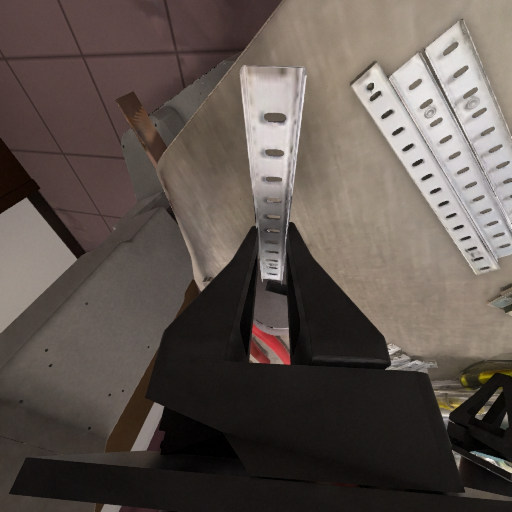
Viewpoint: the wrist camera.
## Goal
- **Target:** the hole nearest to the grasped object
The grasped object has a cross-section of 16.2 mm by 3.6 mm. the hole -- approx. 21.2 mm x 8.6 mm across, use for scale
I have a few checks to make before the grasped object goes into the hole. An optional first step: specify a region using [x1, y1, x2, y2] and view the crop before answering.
[210, 220, 310, 320]
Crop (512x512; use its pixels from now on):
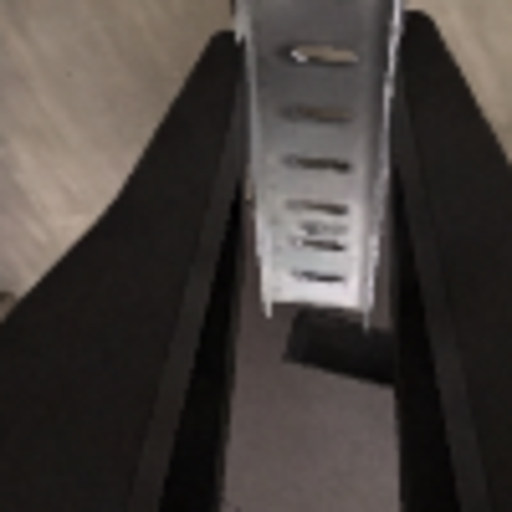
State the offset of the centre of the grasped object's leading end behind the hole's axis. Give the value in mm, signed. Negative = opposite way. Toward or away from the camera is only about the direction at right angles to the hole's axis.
+0.9
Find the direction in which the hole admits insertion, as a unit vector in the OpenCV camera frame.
[0.04, 0.38, 0.92]
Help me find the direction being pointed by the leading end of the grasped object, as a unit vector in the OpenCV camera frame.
[0.06, 0.42, 0.91]
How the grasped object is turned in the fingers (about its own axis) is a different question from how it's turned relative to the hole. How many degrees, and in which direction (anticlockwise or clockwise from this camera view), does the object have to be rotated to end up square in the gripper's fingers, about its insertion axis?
5°, anticlockwise
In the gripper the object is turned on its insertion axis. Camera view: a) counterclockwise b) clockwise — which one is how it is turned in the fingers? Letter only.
b
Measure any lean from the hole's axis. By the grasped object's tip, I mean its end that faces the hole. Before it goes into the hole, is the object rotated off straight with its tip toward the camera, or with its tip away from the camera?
It's rotated with its tip toward the camera.
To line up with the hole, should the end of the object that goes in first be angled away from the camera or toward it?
away
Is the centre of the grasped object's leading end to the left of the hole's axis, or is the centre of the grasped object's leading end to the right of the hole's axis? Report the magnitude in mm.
7.4 mm left
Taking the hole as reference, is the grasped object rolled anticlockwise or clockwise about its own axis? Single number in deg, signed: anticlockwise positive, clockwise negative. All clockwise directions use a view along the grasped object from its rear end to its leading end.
+8
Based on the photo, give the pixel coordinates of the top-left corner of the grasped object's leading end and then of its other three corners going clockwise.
[268, 296], [370, 307], [368, 329], [265, 317]
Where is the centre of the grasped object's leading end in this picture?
[318, 312]
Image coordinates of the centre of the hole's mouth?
[359, 351]
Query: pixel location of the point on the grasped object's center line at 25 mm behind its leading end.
[318, 254]
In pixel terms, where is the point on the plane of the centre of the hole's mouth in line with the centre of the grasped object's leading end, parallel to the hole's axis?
[316, 340]
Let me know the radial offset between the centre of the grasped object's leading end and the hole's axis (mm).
7.5
